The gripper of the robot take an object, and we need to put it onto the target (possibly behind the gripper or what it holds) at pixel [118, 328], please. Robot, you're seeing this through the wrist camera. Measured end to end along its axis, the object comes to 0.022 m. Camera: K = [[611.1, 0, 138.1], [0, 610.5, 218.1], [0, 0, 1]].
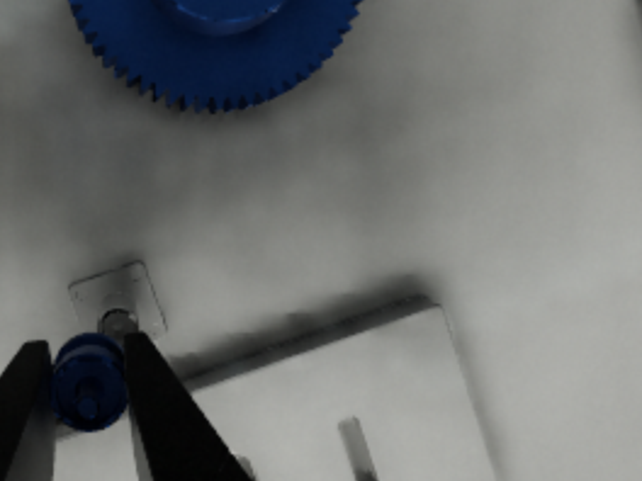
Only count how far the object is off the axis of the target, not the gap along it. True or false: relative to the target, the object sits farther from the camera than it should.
True
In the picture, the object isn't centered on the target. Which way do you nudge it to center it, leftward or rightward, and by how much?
Rightward, 4.6 mm
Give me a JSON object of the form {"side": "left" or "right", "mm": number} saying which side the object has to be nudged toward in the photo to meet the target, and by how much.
{"side": "right", "mm": 4.6}
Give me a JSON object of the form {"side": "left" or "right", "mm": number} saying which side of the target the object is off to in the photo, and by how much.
{"side": "left", "mm": 4.6}
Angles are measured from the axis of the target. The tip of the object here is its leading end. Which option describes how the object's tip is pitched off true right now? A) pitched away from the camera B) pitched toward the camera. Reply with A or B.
A
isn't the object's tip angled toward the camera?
no
